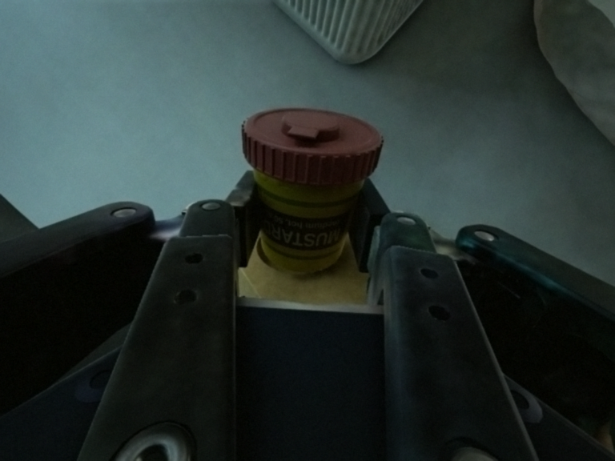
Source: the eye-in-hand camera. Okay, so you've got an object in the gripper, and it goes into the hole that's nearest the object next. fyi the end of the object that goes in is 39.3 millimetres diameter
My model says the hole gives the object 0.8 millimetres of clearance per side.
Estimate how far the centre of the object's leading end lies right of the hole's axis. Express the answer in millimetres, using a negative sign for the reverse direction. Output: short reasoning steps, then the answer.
Leading end at [302, 243], hole at [297, 245]
Gap along the axis ≈ 6.3 mm
Pushed straight in, it lands at [301, 254]
Its miss has a component of 4.2 px right
Scale that way ≈ 2.02 px/mm
Offset = 4.2 / 2.02 = 2.1 mm
So: 2.1

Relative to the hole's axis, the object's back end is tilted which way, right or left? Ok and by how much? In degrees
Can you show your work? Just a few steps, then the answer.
Leading end at [302, 243]
50 mm back along its center line: [312, 138]
If it were straight, that would be at [309, 136]
The difference has a component of 2.9 px right
At about 2.77 px/mm, that's 2.9 / 2.77 = 1.0 mm
Its back end leans asin(1.0 / 50) = 1° that way, so its leading end points left
So: Right, 1 degree

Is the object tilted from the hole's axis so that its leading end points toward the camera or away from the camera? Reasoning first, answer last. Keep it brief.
If it were straight, the object would be seen about 52° from end-on
It's seen about 49° from end-on
Its back end leans 52 - 49 = 3° toward the camera, so its leading end points away from the camera
So: Away

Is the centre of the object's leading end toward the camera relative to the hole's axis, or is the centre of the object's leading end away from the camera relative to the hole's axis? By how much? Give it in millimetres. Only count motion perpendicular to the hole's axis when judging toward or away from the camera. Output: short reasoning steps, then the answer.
Leading end at [302, 243], hole at [297, 245]
Gap along the axis ≈ 6.3 mm
Pushed straight in, it lands at [301, 254]
Its miss has a component of 8.3 px toward the camera
Scale that way ≈ 1.28 px/mm
Offset = 8.3 / 1.28 = 6.5 mm
So: Toward, 6.5 mm

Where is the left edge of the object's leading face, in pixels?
[261, 240]

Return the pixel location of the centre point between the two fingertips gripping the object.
[306, 197]

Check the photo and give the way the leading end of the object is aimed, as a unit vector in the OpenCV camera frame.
[-0.09, 0.78, 0.62]

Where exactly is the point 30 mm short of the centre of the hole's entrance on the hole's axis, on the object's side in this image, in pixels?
[300, 192]
